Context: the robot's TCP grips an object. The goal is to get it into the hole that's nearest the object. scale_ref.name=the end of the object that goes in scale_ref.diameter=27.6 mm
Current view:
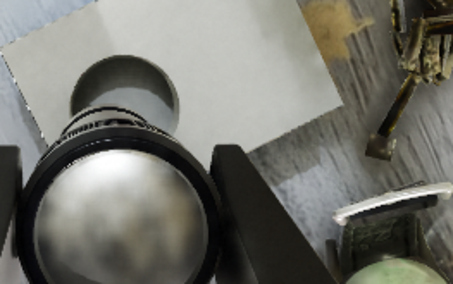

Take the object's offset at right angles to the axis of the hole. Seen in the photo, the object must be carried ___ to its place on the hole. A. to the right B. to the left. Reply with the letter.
A
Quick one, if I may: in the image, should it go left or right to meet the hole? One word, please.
right
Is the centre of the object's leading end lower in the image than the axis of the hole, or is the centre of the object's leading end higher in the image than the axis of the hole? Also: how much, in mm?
12 mm lower
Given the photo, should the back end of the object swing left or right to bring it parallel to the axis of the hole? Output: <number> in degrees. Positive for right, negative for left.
0
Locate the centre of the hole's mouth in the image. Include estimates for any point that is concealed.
(124, 110)
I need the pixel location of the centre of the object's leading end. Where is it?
(108, 155)
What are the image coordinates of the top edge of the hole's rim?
(124, 54)
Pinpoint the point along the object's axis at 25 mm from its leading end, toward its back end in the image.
(110, 167)
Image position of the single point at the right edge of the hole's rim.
(180, 110)
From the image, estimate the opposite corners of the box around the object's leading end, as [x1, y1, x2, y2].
[56, 103, 160, 206]
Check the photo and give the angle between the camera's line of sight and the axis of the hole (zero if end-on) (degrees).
3
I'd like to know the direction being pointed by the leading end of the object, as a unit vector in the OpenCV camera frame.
[-0.06, -0.11, 0.99]
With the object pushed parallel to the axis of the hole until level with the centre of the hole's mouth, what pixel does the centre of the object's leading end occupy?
(108, 154)
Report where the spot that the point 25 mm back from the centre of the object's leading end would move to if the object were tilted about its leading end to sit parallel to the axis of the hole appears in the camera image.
(110, 166)
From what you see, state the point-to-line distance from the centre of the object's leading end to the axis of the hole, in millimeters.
13
